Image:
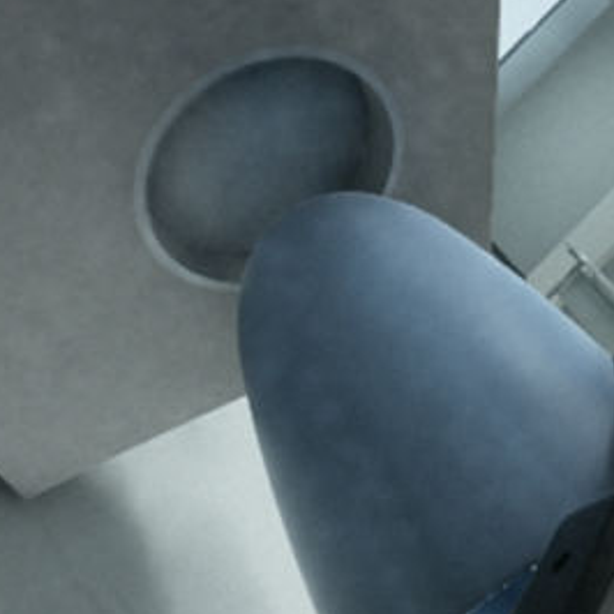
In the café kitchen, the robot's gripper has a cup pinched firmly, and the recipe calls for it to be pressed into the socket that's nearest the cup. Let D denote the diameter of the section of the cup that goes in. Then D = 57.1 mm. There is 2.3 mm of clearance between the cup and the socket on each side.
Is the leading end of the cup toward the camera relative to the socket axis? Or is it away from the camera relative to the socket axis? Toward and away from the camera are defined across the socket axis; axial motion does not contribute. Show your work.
Leading end at (327, 269), socket at (275, 179)
Gap along the axis ≈ 3.2 mm
Pushed straight in, it lands at (323, 262)
Its miss has a component of 95.5 px away from the camera
Scale that way ≈ 2.98 px/mm
Offset = 95.5 / 2.98 = 32.0 mm
So: Away

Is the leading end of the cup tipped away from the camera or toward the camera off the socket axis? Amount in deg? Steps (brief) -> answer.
Leading end at (327, 269)
50 mm back along its center line: (411, 396)
If it were straight, that would be at (416, 406)
The difference has a component of 10.3 px toward the camera
At about 2.37 px/mm, that's 10.3 / 2.37 = 4.3 mm
Its tail end leans asin(4.3 / 50) = 5° that way, so its leading end points away from the camera
So: Away, 5 degrees
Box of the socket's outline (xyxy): [144, 56, 394, 283]
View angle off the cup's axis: 41 degrees
